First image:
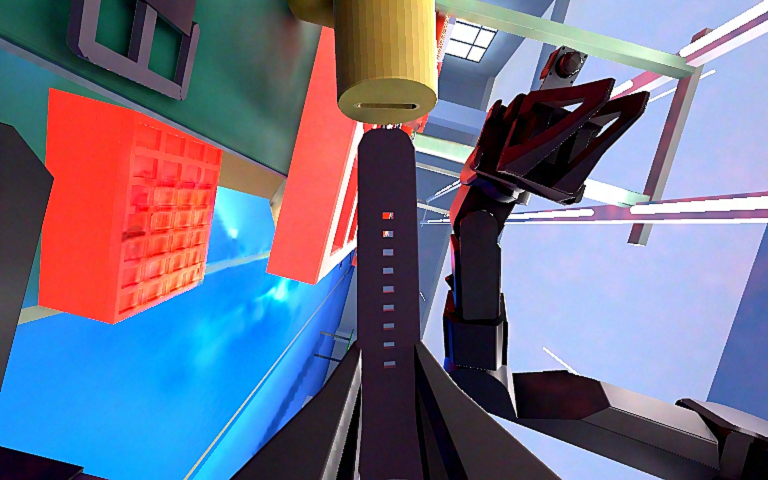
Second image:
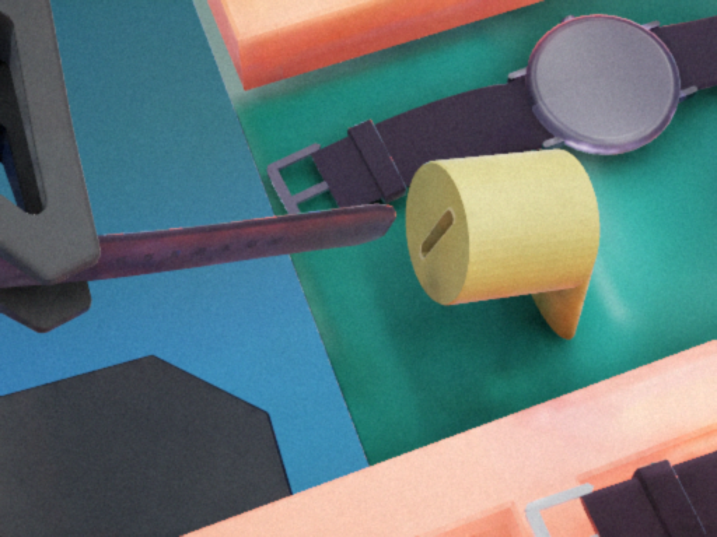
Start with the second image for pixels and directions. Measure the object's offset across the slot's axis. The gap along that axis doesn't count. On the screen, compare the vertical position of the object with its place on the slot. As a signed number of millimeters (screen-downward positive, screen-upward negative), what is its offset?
-4 mm
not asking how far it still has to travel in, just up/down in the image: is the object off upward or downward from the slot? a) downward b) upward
b
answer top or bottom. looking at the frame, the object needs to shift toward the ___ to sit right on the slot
bottom
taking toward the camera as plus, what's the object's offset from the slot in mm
-4 mm
